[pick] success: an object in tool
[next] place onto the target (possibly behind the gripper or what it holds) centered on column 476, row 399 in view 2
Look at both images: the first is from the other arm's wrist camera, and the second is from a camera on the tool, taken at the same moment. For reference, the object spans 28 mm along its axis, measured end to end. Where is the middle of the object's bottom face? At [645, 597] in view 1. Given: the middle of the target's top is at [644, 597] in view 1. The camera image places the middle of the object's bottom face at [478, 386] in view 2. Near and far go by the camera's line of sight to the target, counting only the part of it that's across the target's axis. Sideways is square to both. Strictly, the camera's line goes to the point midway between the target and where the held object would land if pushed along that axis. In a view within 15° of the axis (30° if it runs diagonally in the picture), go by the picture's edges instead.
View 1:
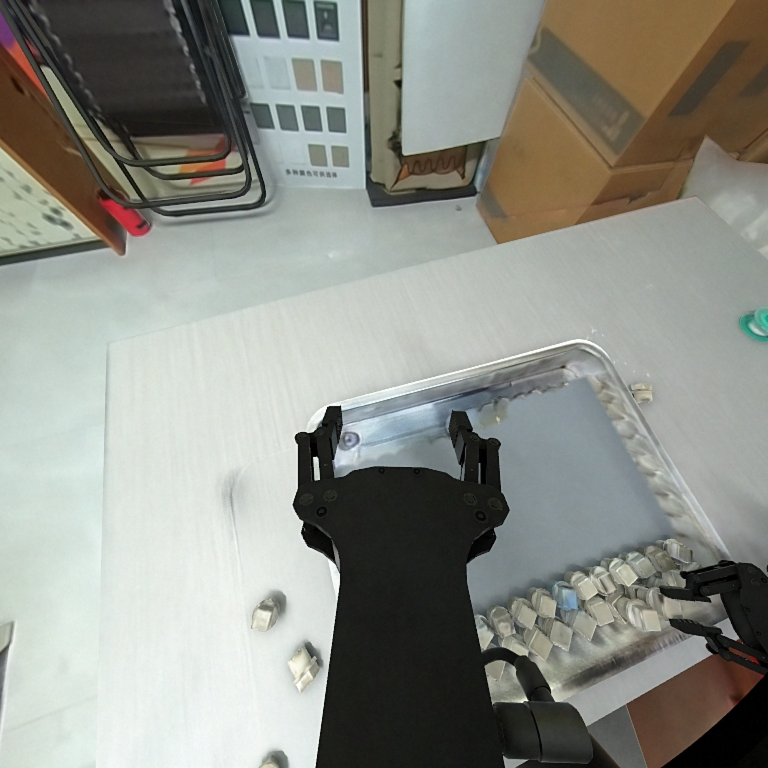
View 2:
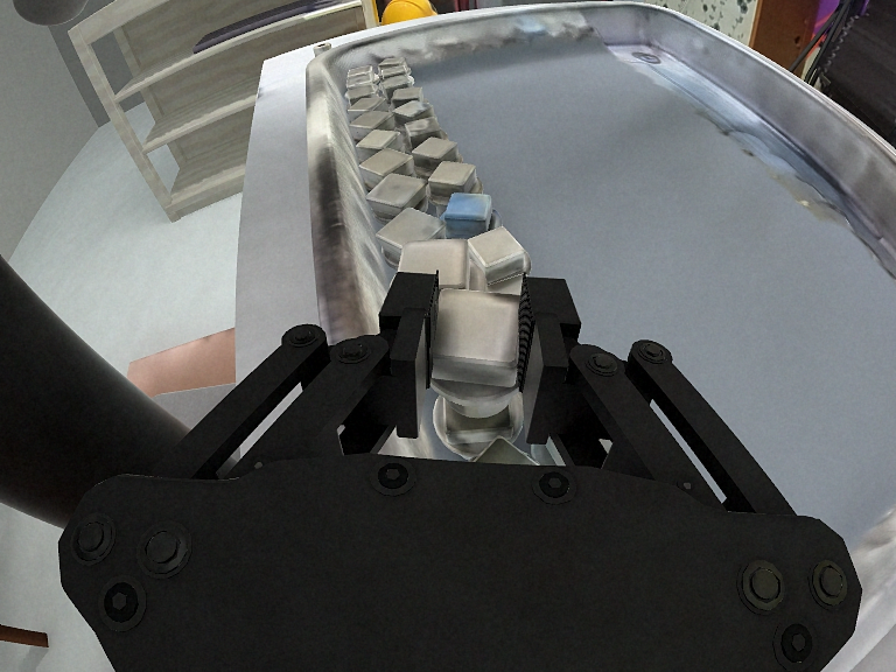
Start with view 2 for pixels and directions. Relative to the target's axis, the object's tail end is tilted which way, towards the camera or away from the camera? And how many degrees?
away, 0.2°
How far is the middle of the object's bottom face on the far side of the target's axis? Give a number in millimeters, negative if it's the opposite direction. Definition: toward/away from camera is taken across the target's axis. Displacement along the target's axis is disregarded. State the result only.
2.1
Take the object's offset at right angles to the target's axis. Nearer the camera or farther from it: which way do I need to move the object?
Nearer the camera.
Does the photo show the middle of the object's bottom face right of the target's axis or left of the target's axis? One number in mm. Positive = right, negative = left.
0.8
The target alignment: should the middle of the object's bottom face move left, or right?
left
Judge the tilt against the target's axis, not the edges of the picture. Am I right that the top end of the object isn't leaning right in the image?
No
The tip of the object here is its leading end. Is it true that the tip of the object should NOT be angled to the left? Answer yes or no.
yes
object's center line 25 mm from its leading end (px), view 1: [668, 606]
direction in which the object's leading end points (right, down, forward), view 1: [-0.03, 0.39, 0.92]
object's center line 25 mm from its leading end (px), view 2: [477, 332]
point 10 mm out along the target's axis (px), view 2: [475, 382]
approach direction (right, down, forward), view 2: [0.10, 0.57, 0.82]
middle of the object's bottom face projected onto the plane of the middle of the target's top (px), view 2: [479, 392]
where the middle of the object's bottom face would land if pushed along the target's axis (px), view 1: [642, 596]
